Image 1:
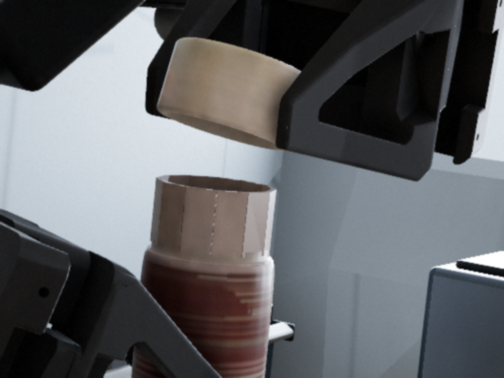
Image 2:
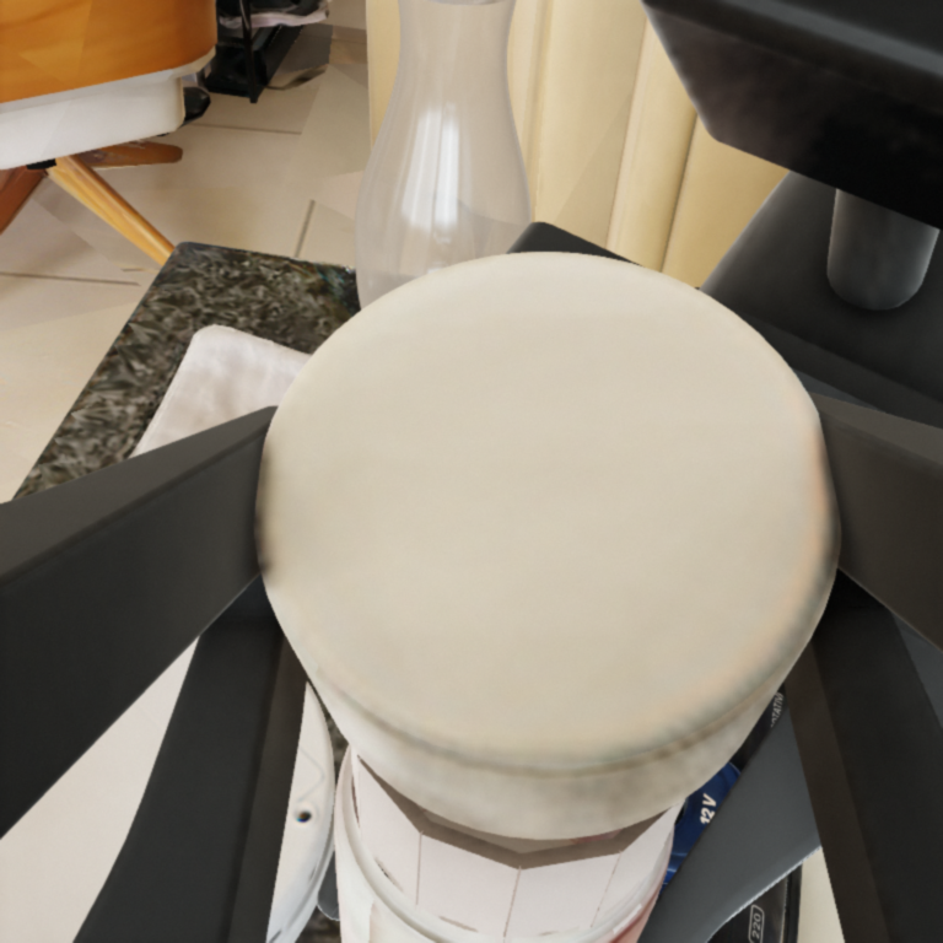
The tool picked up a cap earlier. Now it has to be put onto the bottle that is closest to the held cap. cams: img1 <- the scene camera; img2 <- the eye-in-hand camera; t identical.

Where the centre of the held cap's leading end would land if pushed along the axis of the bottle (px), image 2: (523, 689)
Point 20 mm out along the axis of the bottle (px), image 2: (553, 560)
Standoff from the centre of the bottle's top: 15 mm
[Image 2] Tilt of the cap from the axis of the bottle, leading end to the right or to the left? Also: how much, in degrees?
Right, 4 degrees
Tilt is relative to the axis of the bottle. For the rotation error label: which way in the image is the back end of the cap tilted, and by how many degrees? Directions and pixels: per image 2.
Left, 4°
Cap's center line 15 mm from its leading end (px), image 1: (237, 81)
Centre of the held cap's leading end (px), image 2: (541, 598)
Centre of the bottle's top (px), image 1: (216, 182)
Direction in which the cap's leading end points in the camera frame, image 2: [0.05, 0.49, 0.87]
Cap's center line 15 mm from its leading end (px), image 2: (542, 518)
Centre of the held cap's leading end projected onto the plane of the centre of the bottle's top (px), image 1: (217, 183)
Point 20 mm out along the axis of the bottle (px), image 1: (222, 113)
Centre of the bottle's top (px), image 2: (527, 689)
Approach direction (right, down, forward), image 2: [-0.07, 0.68, 0.73]
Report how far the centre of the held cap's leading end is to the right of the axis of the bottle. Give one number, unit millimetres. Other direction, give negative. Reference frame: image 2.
0
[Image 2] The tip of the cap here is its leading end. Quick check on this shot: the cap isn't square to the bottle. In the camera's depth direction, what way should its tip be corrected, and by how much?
Toward the camera, 14°
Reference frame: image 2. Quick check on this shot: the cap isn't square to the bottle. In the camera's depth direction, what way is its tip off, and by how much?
Away from the camera, 14°
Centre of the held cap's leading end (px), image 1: (222, 131)
